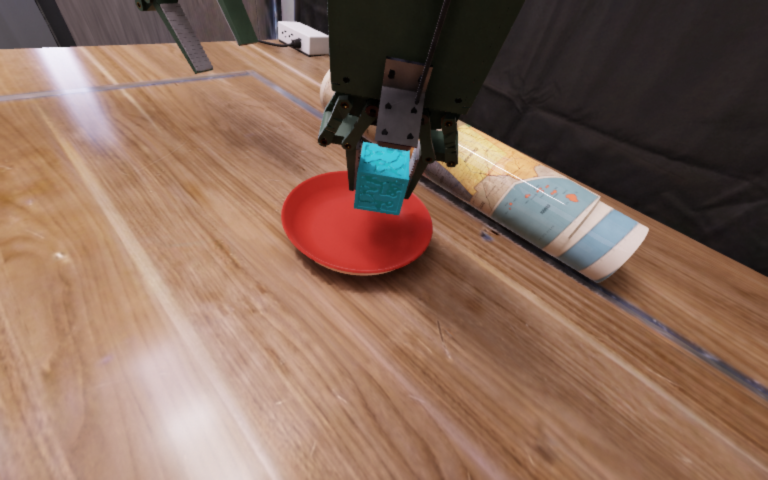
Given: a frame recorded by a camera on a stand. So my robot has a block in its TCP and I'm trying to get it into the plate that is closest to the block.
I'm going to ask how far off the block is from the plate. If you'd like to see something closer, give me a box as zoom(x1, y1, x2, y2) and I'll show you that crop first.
zoom(180, 100, 520, 440)
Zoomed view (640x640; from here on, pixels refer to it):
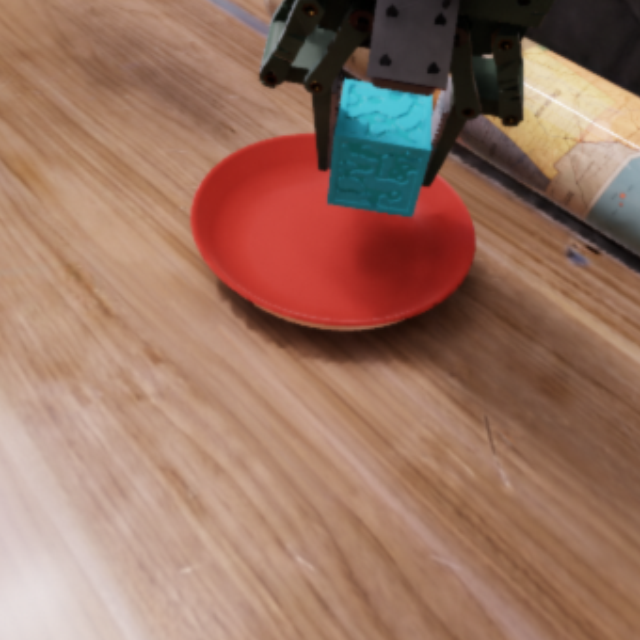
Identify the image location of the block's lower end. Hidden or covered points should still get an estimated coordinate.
(373, 181)
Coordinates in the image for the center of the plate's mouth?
(339, 212)
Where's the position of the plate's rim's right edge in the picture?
(472, 236)
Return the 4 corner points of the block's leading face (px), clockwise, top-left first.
(336, 148), (414, 160), (412, 217), (326, 204)
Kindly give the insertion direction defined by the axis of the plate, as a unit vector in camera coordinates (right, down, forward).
[-0.17, 0.69, 0.70]
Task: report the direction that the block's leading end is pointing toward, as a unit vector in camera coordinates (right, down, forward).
[-0.15, 0.62, 0.77]
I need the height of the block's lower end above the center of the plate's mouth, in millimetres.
18.5 mm
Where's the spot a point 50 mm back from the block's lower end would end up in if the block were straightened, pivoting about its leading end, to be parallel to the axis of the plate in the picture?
(387, 107)
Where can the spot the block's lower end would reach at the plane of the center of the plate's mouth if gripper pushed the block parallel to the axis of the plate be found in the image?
(368, 204)
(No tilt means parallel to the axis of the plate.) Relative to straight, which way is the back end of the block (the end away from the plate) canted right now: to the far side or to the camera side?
Camera side
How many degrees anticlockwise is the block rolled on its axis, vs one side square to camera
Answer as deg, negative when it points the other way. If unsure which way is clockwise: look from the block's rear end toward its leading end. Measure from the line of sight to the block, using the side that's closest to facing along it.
3
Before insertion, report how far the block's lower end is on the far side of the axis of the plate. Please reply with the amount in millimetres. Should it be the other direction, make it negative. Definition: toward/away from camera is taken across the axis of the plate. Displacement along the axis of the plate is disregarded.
12.5
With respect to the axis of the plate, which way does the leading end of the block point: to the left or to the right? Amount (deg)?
0°
